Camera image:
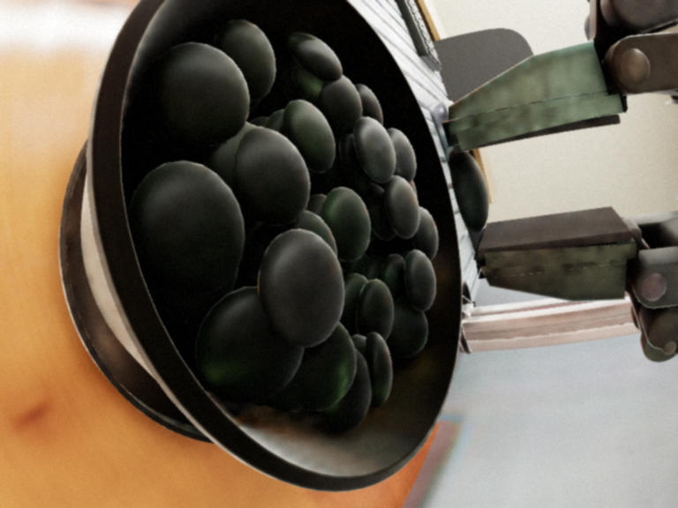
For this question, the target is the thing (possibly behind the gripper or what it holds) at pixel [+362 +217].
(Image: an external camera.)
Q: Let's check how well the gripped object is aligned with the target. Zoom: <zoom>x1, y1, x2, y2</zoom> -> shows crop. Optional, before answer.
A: <zoom>330, 140, 520, 330</zoom>
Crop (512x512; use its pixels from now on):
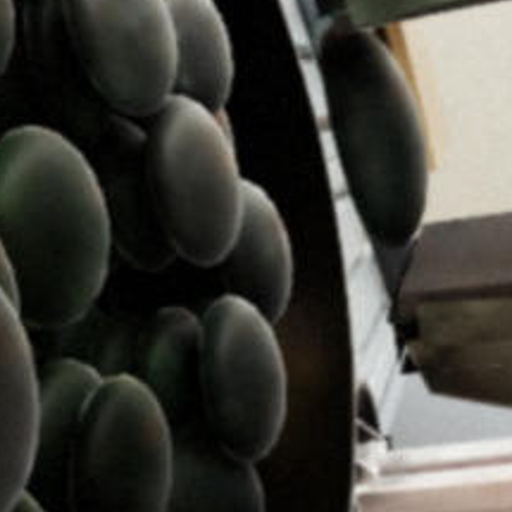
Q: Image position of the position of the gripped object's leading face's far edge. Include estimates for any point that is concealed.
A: (366, 136)
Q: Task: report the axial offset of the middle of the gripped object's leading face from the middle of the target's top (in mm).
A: 27 mm
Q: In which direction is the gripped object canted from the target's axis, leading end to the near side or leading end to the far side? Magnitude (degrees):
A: near side, 0.2°
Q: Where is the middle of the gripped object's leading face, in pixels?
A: (350, 139)
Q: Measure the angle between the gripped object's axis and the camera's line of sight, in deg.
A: 81.1°
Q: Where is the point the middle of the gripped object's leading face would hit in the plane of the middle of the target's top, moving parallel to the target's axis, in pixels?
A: (91, 200)
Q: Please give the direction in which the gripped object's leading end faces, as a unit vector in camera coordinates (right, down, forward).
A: [-0.83, 0.17, 0.54]
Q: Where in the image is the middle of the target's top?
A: (86, 208)
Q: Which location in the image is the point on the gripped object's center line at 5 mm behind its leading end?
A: (403, 126)
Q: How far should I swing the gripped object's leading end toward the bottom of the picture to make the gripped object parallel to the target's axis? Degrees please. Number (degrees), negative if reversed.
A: -0.7
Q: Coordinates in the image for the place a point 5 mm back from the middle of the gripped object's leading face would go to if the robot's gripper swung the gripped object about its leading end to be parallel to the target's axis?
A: (403, 127)
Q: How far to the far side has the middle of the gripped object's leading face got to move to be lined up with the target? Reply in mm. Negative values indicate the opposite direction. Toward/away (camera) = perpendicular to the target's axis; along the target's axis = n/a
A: -2
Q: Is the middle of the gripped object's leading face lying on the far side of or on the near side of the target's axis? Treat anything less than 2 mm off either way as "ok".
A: ok
